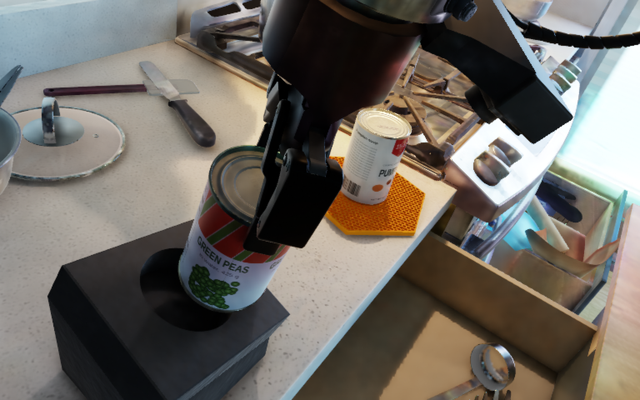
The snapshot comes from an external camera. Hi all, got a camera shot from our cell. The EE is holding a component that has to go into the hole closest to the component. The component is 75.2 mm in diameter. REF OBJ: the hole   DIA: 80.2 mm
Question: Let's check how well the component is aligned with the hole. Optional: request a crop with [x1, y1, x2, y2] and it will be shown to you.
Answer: [70, 120, 350, 400]
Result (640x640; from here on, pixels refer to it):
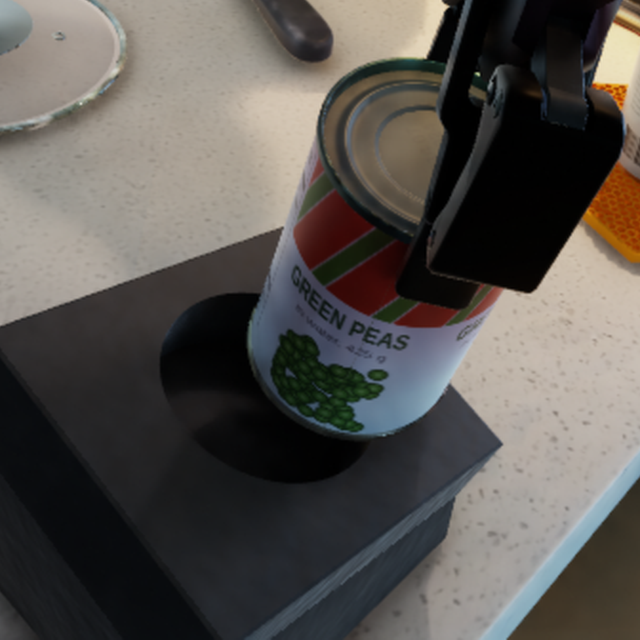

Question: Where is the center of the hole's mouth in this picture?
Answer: (274, 382)

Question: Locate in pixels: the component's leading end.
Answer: (352, 347)

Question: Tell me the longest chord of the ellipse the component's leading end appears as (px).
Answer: 208 px

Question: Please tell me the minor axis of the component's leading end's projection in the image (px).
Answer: 173 px

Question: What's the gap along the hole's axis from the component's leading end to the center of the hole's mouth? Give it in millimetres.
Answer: 12.9 mm

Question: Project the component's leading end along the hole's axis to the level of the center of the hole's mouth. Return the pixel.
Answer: (336, 368)

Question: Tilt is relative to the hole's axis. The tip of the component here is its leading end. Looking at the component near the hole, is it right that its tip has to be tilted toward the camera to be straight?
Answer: Yes

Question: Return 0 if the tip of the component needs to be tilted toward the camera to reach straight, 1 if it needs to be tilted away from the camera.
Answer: 0

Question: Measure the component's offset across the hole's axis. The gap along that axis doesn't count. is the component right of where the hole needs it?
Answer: yes

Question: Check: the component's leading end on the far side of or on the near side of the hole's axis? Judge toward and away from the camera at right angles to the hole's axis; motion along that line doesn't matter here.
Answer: far side

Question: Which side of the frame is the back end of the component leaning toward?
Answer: Left

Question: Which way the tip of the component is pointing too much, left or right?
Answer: It points too much to the right.

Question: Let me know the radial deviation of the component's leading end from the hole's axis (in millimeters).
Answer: 27.7 mm
